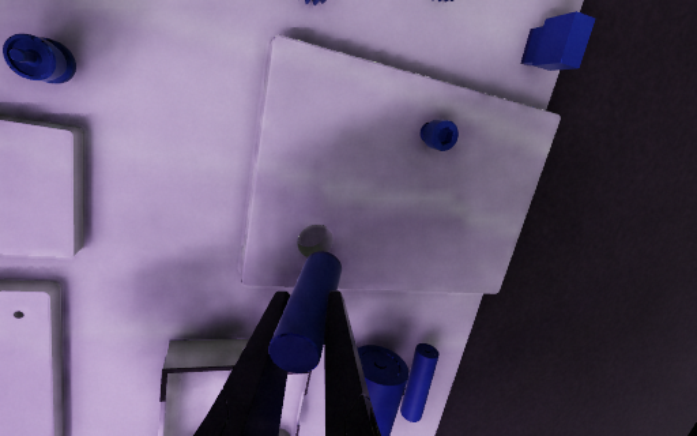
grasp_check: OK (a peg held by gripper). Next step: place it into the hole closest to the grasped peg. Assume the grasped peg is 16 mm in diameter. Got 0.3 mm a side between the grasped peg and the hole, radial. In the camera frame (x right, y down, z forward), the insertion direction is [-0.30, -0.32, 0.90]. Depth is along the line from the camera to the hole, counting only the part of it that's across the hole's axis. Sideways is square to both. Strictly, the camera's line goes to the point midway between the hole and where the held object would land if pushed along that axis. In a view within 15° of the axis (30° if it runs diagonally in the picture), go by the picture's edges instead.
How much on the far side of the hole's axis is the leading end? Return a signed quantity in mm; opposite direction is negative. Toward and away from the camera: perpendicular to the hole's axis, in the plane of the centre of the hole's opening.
4.6
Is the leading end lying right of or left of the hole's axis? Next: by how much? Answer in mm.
Left, 2.4 mm
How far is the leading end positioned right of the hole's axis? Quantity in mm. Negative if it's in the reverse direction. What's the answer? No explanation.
-2.4
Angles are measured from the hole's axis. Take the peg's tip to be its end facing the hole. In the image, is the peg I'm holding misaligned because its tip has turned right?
Yes
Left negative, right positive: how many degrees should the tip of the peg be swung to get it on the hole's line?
-24°
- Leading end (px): x=323, y=267
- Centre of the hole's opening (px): x=315, y=241
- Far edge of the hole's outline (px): x=323, y=255
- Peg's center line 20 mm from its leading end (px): x=313, y=295
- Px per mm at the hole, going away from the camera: 1.9
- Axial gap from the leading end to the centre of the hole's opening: 16.1 mm
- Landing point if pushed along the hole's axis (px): x=315, y=251
